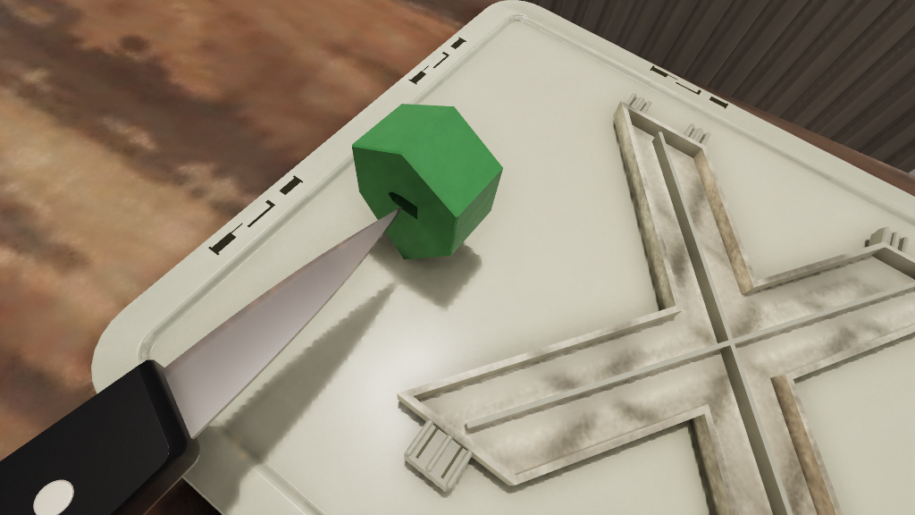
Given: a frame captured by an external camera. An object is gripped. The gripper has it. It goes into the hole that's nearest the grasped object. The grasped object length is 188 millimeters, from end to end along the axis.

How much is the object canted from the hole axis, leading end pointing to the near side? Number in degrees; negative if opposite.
-3
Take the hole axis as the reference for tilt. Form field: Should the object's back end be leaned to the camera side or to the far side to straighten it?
The back end should be leaned 3° to the far side.
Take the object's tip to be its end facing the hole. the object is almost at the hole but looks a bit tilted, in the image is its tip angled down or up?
its tip is angled down.
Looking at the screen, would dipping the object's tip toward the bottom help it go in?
No
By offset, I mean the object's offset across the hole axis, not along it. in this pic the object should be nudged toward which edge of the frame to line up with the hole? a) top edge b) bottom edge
a
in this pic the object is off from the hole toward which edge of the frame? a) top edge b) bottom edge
b
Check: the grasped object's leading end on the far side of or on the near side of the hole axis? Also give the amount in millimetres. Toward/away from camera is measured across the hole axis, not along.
1 mm to the far side
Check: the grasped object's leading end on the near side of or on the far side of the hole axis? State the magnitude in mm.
1 mm to the far side
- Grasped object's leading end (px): x=401, y=207
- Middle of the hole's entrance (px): x=402, y=203
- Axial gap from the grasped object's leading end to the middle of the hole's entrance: 1 mm
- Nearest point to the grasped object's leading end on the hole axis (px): x=400, y=205
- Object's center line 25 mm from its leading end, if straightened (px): x=337, y=269
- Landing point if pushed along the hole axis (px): x=403, y=205
